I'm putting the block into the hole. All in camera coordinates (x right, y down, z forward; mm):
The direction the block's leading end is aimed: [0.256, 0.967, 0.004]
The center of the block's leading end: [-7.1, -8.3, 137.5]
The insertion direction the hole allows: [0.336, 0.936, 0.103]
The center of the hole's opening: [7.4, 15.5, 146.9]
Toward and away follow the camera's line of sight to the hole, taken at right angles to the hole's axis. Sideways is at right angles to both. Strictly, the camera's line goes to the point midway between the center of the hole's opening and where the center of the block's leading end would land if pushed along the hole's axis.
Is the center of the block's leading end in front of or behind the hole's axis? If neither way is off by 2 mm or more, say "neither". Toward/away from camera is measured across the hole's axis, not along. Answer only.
in front
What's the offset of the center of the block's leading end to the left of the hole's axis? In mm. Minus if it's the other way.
5.7
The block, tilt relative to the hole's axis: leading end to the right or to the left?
left
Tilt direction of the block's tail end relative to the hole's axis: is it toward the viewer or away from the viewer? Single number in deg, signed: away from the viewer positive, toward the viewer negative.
6
